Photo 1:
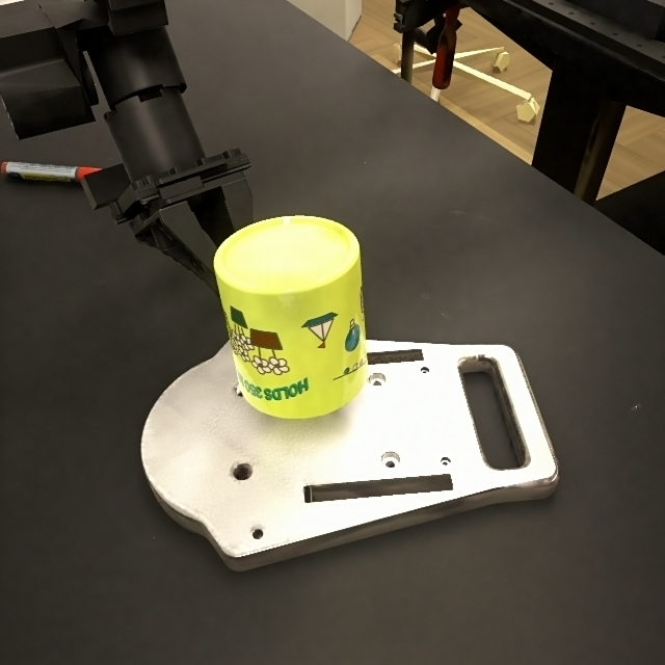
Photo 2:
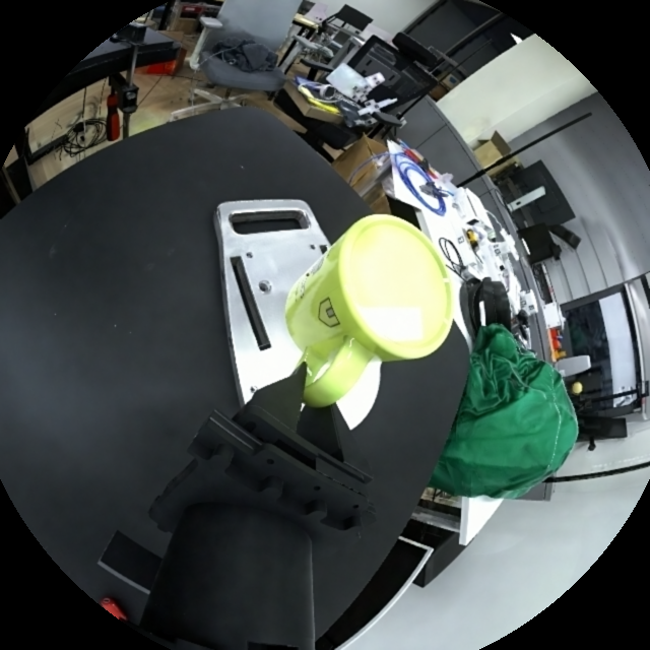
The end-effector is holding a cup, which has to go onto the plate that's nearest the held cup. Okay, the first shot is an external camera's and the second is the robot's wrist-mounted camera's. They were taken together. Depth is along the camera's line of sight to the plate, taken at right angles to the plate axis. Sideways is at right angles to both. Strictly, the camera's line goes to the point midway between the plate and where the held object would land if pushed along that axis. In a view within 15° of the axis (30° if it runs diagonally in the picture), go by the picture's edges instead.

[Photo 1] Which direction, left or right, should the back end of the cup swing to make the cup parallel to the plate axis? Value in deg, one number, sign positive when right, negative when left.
+2
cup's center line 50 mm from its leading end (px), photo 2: (364, 301)
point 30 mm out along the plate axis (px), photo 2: (318, 296)
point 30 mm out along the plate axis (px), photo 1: (340, 394)
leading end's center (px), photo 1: (303, 373)
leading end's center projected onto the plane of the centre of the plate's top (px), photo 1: (307, 416)
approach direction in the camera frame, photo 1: [0.03, 0.68, 0.73]
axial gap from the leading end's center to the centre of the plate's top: 48.0 mm

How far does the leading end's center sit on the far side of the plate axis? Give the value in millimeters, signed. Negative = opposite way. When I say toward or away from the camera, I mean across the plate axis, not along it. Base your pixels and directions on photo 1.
+5.9

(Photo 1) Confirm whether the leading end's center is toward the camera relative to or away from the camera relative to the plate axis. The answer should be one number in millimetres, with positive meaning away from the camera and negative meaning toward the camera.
+5.9

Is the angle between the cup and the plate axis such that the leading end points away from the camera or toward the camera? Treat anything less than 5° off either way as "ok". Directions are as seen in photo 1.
toward

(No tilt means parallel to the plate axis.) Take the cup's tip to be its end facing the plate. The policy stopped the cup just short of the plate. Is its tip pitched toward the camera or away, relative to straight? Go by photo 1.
Its tip is pitched toward the camera.
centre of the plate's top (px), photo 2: (304, 306)
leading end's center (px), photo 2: (333, 315)
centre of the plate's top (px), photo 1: (341, 420)
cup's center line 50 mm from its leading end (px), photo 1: (295, 313)
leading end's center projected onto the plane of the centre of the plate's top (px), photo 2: (307, 328)
